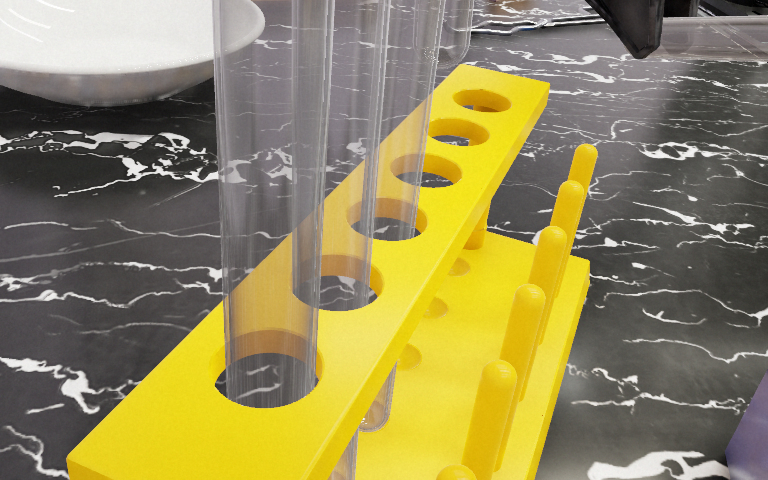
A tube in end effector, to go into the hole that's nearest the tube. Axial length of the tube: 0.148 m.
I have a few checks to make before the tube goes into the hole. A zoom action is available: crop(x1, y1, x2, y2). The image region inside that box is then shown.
crop(270, 0, 550, 280)
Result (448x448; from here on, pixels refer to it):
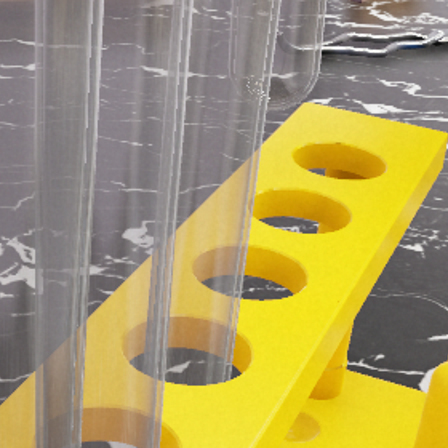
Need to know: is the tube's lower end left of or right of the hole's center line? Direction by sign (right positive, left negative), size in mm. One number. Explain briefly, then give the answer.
Leading end at (270, 106), hole at (249, 270)
Gap along the axis ≈ 34.5 mm
Pushed straight in, it lands at (246, 285)
Its miss has a component of 1.1 px left
Scale that way ≈ 5.3 px/mm
Offset = 1.1 / 5.3 = 0.2 mm
Final answer: -0.2
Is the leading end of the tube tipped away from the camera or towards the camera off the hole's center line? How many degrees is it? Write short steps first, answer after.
Leading end at (270, 106)
10 mm back along its center line: (275, 49)
If it were straight, that would be at (278, 48)
The difference has a component of 1.4 px towards the camera
At about 1.83 px/mm, that's 1.4 / 1.83 = 0.8 mm
Its rear end leans asin(0.8 / 10) = 5° that way, so its leading end points away from the camera
Final answer: Away, 5°
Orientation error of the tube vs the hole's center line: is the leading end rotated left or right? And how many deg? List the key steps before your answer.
Leading end at (270, 106)
10 mm back along its center line: (275, 49)
If it were straight, that would be at (278, 48)
The difference has a component of 3.2 px left
At about 6.08 px/mm, that's 3.2 / 6.08 = 0.5 mm
Its rear end leans asin(0.5 / 10) = 3° that way, so its leading end points right
Final answer: Right, 3°
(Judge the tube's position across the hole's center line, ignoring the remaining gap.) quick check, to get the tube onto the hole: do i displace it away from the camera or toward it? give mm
away from the camera, 5.9 mm
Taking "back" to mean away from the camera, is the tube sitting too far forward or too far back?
too far forward
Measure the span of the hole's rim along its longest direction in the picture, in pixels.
116 px
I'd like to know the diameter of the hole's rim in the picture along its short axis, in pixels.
53 px
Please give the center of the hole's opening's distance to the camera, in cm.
21.8 cm
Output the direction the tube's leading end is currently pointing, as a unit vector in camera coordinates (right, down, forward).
[-0.03, 0.79, 0.61]
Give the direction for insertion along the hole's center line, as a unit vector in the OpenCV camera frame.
[-0.09, 0.83, 0.55]
